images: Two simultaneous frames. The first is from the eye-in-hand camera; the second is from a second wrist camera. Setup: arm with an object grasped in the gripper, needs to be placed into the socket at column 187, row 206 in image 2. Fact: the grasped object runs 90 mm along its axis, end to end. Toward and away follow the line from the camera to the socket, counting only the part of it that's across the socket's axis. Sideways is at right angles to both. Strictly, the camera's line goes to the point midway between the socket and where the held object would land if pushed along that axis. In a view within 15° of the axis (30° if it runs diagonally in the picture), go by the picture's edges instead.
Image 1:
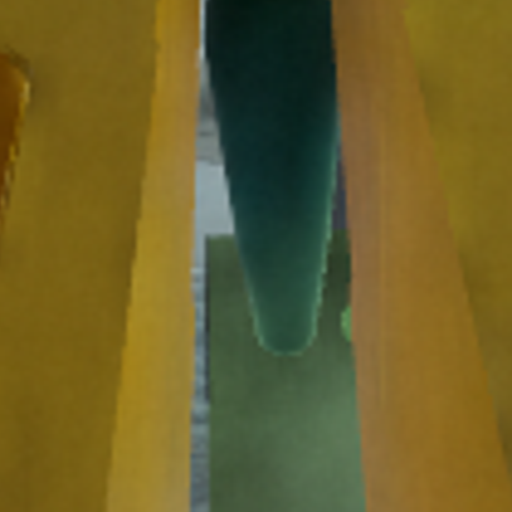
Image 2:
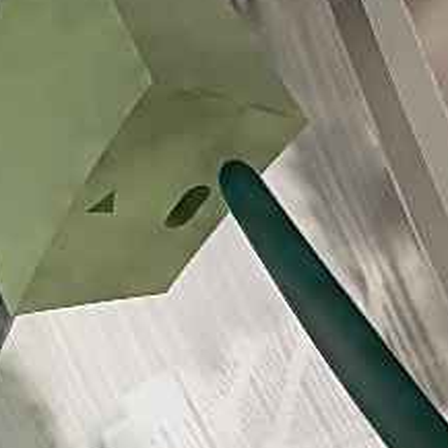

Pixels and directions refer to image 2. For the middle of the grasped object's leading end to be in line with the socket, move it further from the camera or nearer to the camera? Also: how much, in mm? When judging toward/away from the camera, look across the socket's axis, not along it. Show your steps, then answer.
Image 2: leading end at (227, 165), socket at (187, 206)
Image 1: leading end at (286, 341), socket at (383, 321)
Let g be the gap along the axis, d the offset away from image 2's camera, and s the offset to the right in image 2
s ≈ 6.9 mm
In image 2 it looks -1.6 mm out along the axis: 0.86 g + 0.51 d - 0.02 s = -1.6
In image 1 it looks -3.2 mm out along the axis: 0.24 g + 0.91 d + 0.33 s = -3.2
Solving: g = 2.2 mm, d = -6.6 mm
Final answer: 6.6 mm further

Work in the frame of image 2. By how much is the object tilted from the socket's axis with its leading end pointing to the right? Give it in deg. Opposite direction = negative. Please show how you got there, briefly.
Leading end at (227, 165)
30 mm back along its center line: (363, 363)
If it were straight, that would be at (358, 364)
The difference has a component of 5.8 px to the right
At about 9.01 px/mm, that's 5.8 / 9.01 = 0.6 mm
Its back end leans asin(0.6 / 30) = 1° that way, so its leading end points to the left
Final answer: -1

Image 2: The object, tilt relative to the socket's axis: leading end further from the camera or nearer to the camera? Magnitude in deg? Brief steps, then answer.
If it were straight, the object would be seen about 59° from end-on
It's seen about 61° from end-on
Its back end leans 61 - 59 = 2° further from the camera, so its leading end points nearer to the camera
Final answer: 2° nearer

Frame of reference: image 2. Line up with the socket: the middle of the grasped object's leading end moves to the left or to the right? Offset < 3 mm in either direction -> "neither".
left

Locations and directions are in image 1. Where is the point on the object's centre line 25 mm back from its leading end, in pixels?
(282, 250)

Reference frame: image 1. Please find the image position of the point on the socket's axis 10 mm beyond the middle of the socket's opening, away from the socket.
(387, 294)

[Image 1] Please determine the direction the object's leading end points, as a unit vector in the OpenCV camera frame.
[-0.05, 0.50, 0.87]

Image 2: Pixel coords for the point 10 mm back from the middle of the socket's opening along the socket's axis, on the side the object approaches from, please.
(221, 265)

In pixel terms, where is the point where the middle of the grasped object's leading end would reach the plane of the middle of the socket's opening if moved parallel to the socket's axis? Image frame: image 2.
(220, 153)

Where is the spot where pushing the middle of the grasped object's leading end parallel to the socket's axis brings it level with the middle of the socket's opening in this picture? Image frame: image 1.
(286, 346)

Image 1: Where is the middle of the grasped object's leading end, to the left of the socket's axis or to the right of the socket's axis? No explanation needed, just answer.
left

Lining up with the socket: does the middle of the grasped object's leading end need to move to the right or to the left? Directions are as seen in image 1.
right
